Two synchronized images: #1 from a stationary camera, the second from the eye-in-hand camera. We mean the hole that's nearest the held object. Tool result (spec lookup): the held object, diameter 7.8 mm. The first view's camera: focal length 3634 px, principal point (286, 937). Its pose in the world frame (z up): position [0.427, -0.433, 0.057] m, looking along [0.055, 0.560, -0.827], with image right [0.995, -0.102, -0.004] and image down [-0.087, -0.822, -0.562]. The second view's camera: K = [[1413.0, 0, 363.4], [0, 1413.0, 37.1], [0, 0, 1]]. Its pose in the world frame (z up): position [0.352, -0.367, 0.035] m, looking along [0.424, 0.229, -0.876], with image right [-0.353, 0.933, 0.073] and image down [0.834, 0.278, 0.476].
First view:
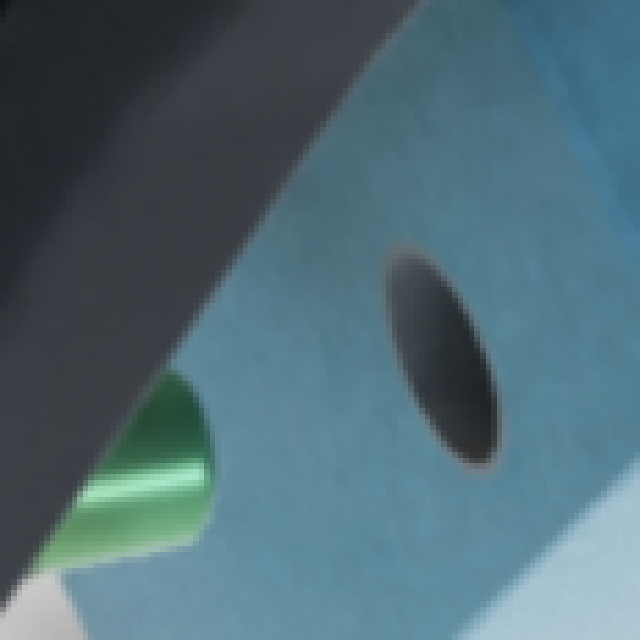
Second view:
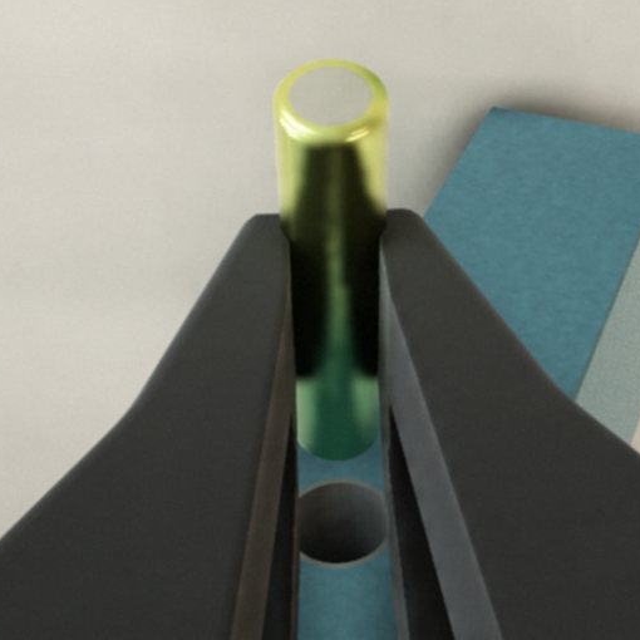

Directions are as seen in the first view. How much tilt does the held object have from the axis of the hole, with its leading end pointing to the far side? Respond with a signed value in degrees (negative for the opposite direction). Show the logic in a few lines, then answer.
If it were straight, the held object would be seen about 73° from end-on
It's seen about 62° from end-on
Its back end leans 73 - 62 = 11° to the near side, so its leading end points to the far side
Answer: +11

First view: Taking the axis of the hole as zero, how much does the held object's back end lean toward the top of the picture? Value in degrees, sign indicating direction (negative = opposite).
+10

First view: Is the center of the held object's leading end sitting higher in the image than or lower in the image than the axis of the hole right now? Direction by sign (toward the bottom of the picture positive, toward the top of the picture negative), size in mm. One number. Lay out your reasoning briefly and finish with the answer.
Leading end at (191, 447), hole at (442, 360)
Gap along the axis ≈ 11.8 mm
Pushed straight in, it lands at (437, 347)
Its miss has a component of 13.9 px toward the top of the picture
Scale that way ≈ 23.81 px/mm
Offset = 13.9 / 23.81 = 0.6 mm
Answer: -0.6
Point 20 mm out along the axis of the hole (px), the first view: (18, 533)
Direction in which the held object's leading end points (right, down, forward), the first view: [0.86, -0.23, 0.46]
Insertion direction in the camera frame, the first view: [0.88, -0.40, 0.27]
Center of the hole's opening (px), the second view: (338, 521)
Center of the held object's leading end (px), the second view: (337, 428)
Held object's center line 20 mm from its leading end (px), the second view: (334, 289)
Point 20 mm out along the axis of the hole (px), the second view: (328, 352)
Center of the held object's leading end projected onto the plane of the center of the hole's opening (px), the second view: (343, 525)
